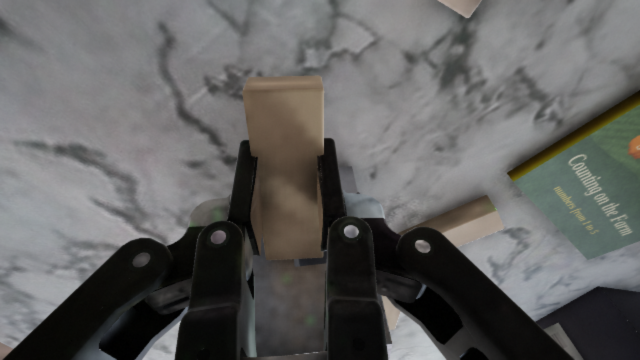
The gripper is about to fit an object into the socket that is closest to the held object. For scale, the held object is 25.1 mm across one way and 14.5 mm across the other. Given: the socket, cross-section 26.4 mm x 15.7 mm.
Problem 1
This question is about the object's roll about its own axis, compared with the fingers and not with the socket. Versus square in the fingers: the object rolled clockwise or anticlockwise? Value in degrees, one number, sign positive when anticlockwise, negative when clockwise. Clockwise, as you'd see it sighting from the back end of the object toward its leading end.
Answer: 0

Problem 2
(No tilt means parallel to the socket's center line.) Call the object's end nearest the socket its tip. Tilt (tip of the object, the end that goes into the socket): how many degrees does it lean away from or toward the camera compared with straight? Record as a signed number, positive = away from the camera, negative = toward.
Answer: -8°

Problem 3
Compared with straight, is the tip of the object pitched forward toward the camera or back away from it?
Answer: The tip is pitched forward toward the camera.

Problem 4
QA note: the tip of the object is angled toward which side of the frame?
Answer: Left

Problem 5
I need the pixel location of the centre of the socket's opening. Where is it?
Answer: x=322, y=249

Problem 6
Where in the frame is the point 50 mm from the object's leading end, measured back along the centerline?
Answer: x=288, y=151

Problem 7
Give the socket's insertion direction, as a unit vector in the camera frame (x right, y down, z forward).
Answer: [0.08, 0.72, 0.69]

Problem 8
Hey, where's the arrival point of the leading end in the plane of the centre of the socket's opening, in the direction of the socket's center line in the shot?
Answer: x=296, y=253

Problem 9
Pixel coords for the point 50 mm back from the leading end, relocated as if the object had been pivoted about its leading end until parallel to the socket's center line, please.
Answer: x=275, y=164

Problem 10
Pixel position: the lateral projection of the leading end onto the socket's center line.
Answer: x=321, y=243
